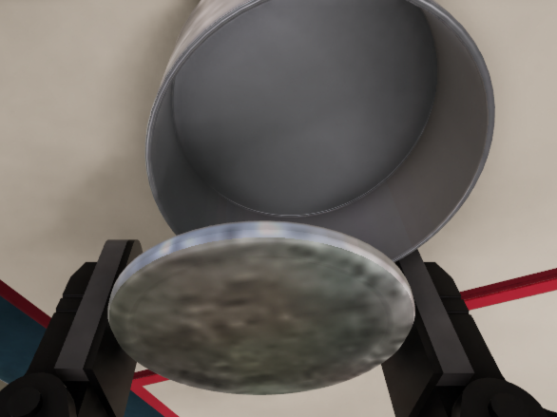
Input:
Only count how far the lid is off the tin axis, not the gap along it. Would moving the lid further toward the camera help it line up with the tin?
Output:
Yes
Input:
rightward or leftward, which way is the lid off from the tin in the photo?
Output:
leftward
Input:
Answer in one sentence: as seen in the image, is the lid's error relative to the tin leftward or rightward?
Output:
Its error is leftward.
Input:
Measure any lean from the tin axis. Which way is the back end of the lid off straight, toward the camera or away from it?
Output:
Away from the camera, by 5°.
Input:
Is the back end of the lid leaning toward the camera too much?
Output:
No
